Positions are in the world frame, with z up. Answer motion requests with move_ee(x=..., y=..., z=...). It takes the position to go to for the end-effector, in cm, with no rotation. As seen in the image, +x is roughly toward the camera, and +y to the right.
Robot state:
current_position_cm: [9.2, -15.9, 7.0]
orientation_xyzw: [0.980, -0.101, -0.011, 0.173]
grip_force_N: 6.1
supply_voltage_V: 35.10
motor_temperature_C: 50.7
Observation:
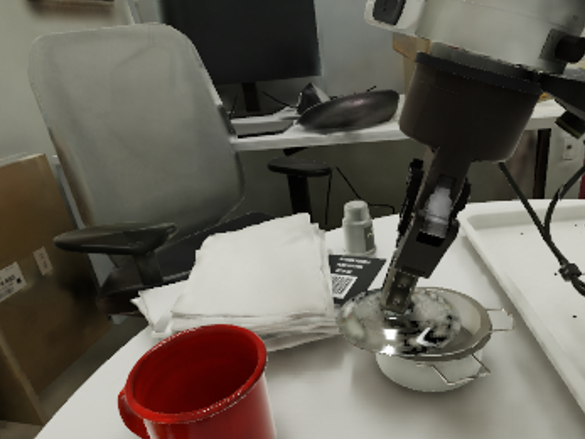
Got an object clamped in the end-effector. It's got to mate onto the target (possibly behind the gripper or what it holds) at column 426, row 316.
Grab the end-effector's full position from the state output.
[9.2, -15.9, 7.0]
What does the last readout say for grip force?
6.1 N
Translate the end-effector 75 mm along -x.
move_ee(x=1.7, y=-15.9, z=7.0)
